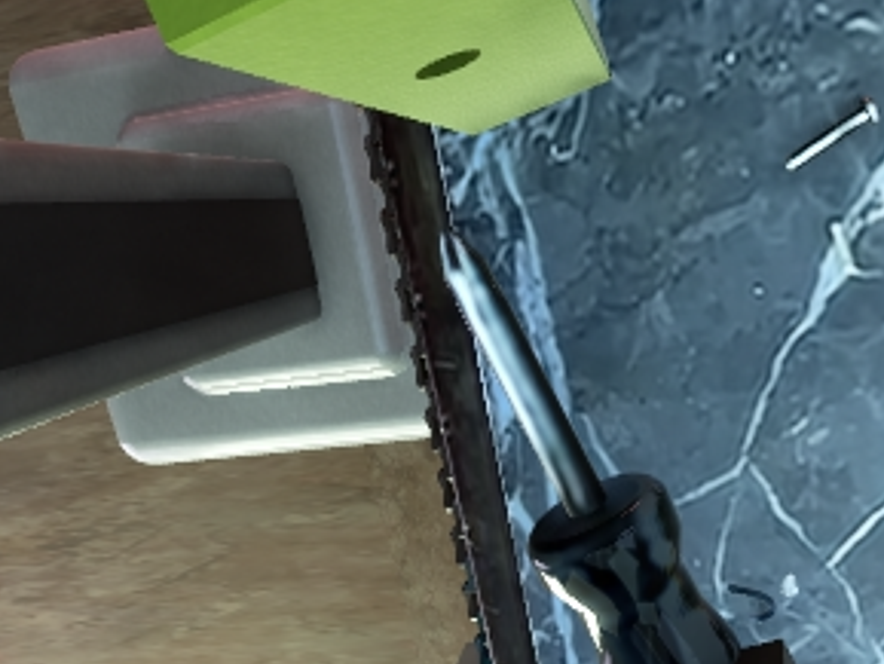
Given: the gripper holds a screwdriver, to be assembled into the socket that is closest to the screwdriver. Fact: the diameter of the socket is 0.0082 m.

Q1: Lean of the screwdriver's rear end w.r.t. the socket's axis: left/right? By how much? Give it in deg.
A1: Right, 7 deg

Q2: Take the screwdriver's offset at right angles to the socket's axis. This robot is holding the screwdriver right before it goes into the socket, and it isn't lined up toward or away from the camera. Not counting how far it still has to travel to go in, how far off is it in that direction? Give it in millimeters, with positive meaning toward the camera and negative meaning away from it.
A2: -2.2 mm

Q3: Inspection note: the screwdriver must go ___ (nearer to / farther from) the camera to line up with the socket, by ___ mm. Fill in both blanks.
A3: Nearer to, 2.2 mm
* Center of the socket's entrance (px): [448, 64]
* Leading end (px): [444, 229]
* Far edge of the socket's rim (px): [449, 72]
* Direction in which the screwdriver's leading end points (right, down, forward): [-0.45, -0.86, -0.24]
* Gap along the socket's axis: 16.6 mm
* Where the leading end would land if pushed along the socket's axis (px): [392, 90]
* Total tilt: 7 deg
